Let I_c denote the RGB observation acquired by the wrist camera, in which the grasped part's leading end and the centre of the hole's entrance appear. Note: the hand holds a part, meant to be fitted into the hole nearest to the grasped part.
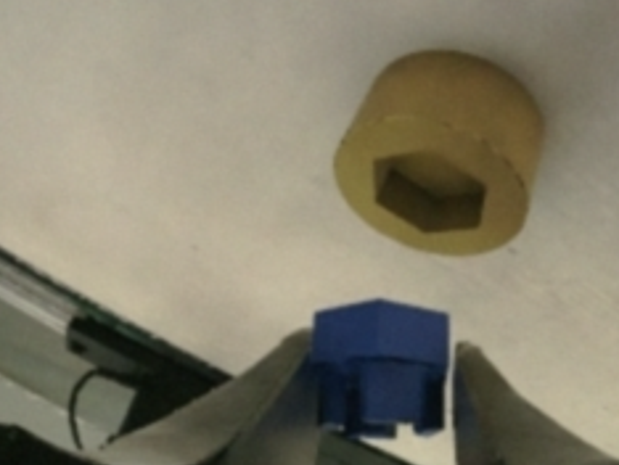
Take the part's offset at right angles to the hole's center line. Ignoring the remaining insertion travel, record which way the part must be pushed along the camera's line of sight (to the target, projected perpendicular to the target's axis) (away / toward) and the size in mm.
Away, 2.4 mm
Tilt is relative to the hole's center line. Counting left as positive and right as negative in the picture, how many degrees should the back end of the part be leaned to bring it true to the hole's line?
17°
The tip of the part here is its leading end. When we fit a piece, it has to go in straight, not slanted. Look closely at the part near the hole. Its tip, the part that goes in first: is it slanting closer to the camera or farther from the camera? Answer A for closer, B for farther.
A
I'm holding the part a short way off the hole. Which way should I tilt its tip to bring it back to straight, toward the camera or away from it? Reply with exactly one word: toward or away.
away
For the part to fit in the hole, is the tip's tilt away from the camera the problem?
No
